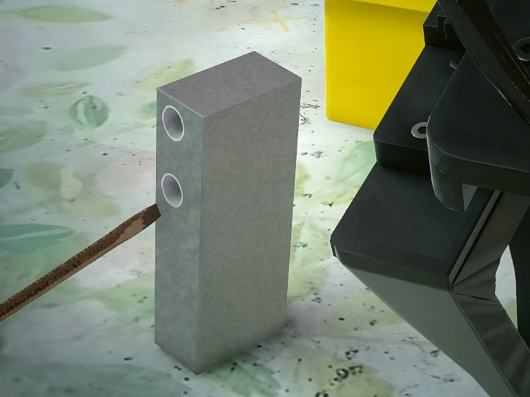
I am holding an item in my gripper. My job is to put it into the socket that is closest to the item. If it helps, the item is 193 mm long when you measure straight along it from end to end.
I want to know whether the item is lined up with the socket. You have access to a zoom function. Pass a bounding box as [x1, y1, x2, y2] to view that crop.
[50, 140, 190, 280]
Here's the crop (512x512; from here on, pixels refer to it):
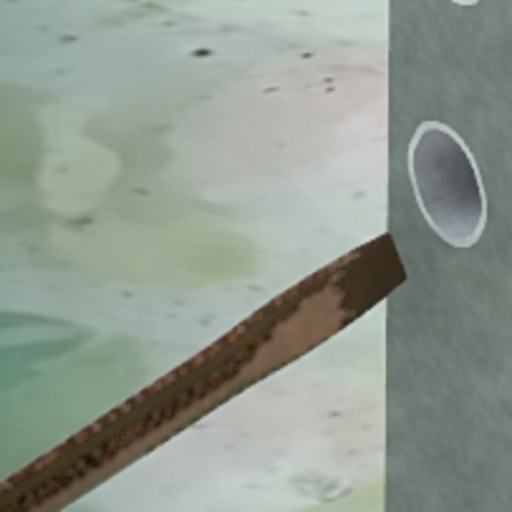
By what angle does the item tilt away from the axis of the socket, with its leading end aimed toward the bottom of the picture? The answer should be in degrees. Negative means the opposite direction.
-8.9
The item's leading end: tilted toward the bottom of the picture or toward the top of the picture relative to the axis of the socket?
Up
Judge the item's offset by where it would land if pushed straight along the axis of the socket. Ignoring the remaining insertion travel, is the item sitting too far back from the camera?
Yes.
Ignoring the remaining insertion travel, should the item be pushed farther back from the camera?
No.
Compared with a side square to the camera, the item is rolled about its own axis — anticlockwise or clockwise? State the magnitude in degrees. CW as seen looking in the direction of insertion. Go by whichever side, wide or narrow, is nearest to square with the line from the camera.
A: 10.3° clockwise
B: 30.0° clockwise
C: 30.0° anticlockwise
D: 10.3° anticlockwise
B
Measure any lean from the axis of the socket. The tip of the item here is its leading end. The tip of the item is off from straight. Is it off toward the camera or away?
toward
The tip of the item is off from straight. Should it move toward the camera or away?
away
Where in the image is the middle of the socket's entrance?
(447, 184)
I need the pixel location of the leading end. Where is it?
(397, 255)
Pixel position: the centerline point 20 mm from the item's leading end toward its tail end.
(227, 367)
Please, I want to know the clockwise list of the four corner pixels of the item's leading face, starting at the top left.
(384, 230), (391, 233), (409, 280), (402, 277)
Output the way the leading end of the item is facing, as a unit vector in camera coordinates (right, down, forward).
[0.74, -0.51, 0.44]
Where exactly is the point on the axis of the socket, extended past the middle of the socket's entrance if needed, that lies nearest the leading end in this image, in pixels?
(416, 197)
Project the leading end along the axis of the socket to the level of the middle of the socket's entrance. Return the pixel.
(427, 242)
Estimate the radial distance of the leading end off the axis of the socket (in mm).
8
